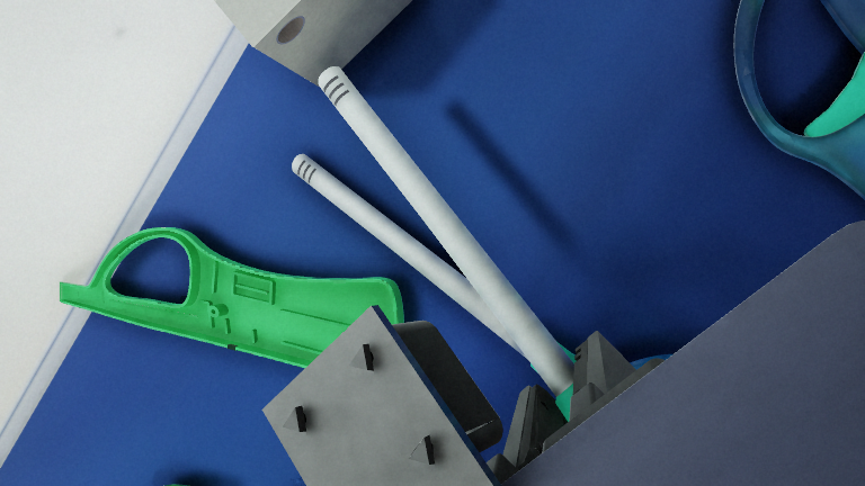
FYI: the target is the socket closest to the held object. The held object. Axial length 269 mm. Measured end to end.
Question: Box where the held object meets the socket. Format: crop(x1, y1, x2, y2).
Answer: crop(210, 0, 400, 190)
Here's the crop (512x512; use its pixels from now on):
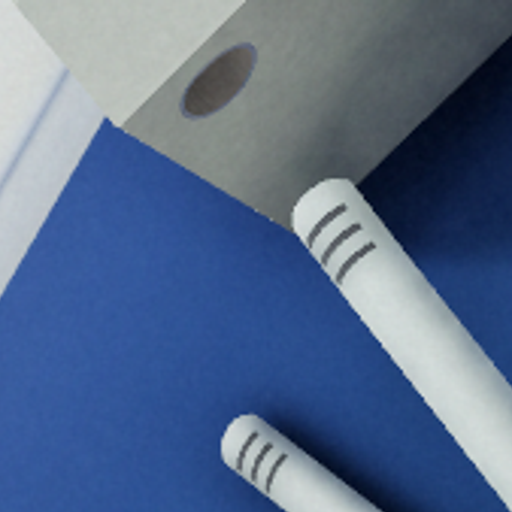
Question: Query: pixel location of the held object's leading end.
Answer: (316, 199)
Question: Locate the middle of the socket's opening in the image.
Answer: (219, 82)
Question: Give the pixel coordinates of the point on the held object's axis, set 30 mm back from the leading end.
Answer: (489, 407)
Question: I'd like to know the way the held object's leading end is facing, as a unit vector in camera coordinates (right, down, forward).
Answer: [-0.62, -0.76, 0.21]
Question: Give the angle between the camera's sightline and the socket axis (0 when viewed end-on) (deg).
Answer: 60°
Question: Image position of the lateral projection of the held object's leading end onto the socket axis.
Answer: (307, 186)
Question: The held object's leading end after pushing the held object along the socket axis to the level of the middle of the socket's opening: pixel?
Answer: (229, 96)
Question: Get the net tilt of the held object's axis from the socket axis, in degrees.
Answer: 1°
